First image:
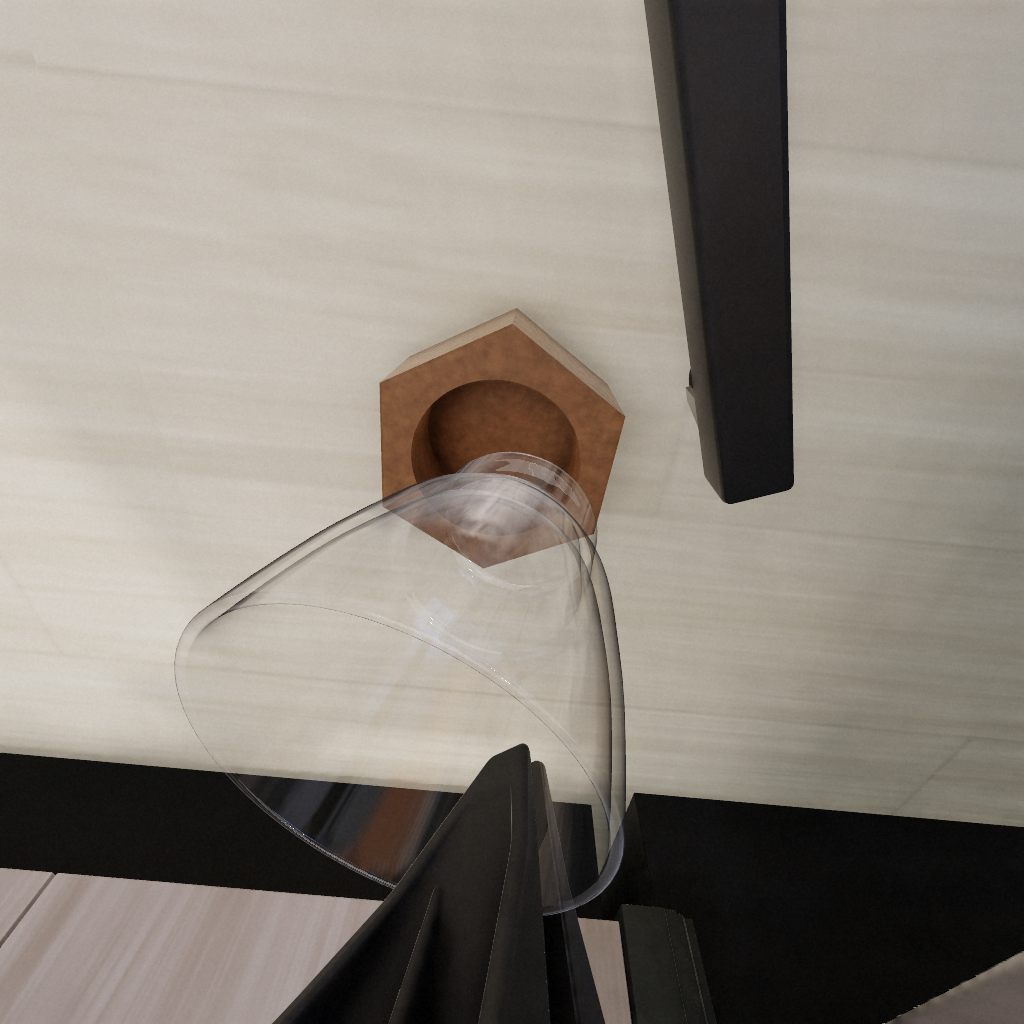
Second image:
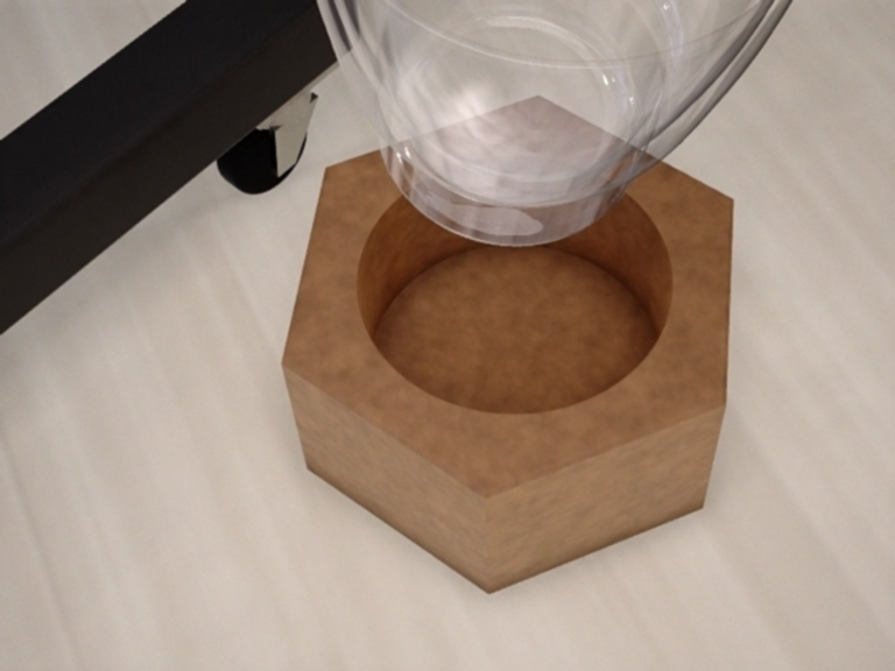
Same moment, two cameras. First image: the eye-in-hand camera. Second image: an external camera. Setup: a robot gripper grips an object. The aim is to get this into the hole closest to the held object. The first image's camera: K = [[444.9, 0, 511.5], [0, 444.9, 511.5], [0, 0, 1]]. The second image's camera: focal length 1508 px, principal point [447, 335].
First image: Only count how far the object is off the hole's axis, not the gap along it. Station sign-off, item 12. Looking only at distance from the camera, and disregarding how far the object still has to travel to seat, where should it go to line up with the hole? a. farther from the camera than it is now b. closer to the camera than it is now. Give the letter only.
b
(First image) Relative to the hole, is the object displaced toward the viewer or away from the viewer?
Away from the viewer
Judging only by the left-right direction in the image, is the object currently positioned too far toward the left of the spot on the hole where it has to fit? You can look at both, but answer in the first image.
No
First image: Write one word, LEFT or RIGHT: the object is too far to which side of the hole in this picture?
RIGHT
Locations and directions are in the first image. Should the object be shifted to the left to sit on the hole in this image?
Yes
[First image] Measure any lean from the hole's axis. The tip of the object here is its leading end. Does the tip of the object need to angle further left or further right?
Further left
